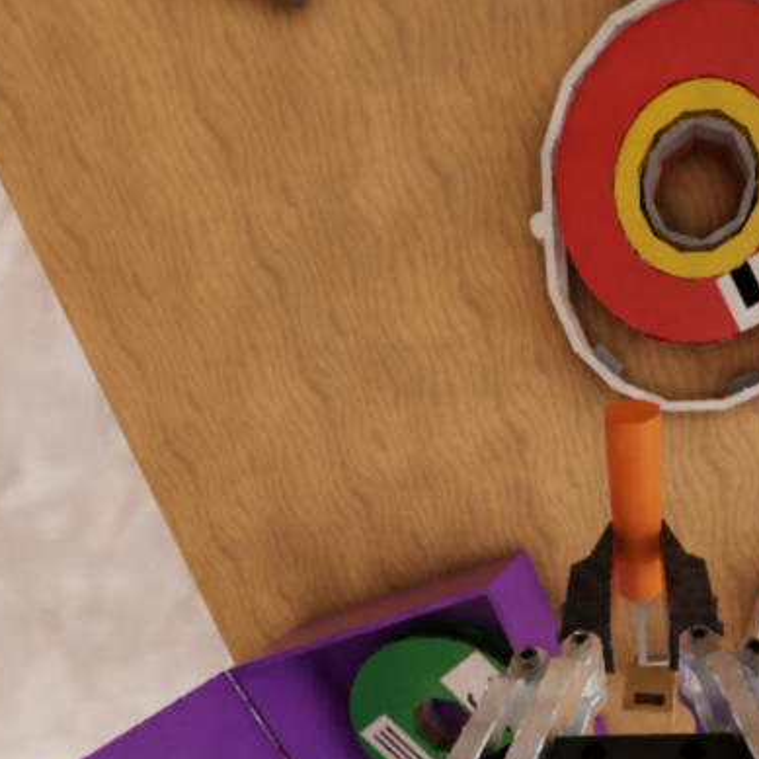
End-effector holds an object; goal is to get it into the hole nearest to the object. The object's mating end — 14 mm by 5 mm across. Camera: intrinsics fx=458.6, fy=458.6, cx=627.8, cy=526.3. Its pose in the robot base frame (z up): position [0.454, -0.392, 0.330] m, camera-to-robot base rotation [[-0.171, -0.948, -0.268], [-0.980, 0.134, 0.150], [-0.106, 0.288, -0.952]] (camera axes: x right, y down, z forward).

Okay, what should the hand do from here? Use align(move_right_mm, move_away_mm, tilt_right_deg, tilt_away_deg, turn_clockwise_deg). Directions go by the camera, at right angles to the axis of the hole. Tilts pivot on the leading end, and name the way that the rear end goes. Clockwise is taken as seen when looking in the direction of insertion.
align(-2.9, -2.9, -1, 2, 8)

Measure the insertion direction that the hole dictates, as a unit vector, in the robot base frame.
[-0.93, 0.14, -0.33]

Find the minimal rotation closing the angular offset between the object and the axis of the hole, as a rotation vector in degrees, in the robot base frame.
[0, 2, 1]

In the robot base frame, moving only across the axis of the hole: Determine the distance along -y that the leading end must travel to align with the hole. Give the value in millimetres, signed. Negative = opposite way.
-2.8

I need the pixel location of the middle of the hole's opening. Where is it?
(648, 699)

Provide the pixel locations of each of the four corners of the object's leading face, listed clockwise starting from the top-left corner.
(638, 657), (667, 655), (668, 665), (638, 666)

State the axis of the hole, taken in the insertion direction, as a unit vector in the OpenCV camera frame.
[0.06, 0.81, 0.59]

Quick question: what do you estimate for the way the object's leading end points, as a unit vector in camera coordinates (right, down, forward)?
[0.05, 0.79, 0.62]

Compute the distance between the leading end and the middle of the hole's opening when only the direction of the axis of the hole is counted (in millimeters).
25.7 mm

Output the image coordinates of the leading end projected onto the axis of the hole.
(647, 666)

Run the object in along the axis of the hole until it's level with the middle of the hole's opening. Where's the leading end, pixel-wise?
(654, 693)

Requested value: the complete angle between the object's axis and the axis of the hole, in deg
2°
